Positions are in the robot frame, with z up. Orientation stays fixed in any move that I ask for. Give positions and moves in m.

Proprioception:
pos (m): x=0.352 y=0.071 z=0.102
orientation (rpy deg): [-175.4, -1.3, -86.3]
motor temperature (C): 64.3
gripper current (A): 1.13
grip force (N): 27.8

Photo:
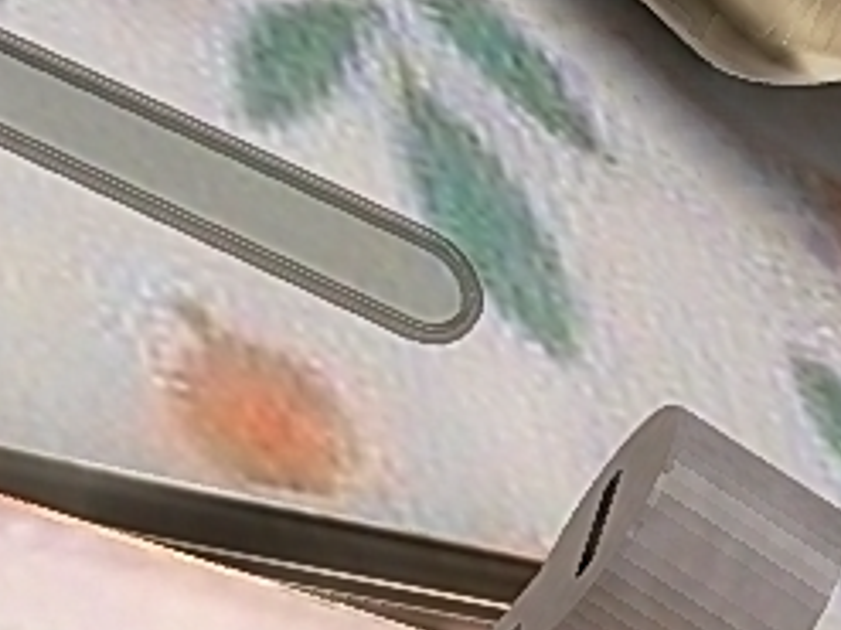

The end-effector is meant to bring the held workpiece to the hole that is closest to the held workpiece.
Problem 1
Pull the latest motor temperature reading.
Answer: 64.3 C

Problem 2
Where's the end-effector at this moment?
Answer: x=0.352 y=0.071 z=0.102
